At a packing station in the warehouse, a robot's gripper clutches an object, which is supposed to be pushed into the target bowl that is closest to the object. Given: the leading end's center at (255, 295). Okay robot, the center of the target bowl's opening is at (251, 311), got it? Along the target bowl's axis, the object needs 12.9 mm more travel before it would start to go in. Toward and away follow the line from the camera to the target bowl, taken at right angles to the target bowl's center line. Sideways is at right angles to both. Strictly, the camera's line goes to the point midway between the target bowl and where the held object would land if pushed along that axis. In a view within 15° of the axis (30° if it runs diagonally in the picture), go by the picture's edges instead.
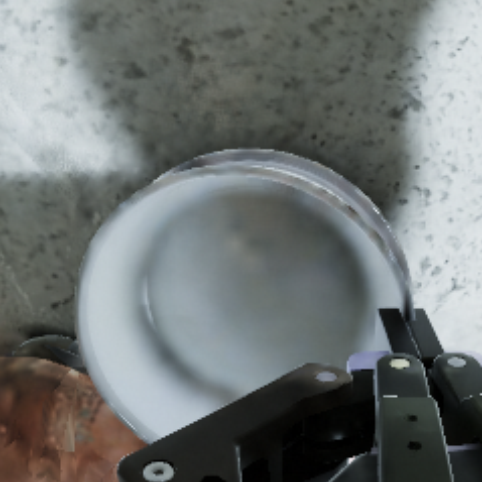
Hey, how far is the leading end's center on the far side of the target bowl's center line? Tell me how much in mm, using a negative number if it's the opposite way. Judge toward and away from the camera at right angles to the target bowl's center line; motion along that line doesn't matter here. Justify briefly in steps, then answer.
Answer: Leading end at (255, 295), target bowl at (251, 311)
Gap along the axis ≈ 12.9 mm
Pushed straight in, it lands at (259, 285)
Its miss has a component of 27.7 px nearer to the camera
Scale that way ≈ 2.25 px/mm
Offset = 27.7 / 2.25 = 12.3 mm
Answer: -12.3
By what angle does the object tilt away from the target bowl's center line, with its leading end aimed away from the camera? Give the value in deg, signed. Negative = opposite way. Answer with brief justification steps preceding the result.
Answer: If it were straight, the object would be seen about 21° from end-on
It's seen about 23° from end-on
Its rear end leans 23 - 21 = 2° further from the camera, so its leading end points nearer to the camera
Answer: -2
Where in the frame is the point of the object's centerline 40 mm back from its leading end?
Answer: (237, 341)
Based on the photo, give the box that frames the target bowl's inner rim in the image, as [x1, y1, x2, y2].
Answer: [108, 158, 404, 436]
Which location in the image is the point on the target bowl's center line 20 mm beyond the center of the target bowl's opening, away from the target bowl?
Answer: (244, 330)
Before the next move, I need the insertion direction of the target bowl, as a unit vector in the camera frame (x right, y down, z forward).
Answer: [0.02, -0.18, 0.98]
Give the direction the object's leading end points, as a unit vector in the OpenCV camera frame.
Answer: [0.03, -0.20, 0.98]
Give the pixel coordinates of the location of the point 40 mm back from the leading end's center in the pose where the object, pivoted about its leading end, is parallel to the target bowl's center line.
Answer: (238, 338)
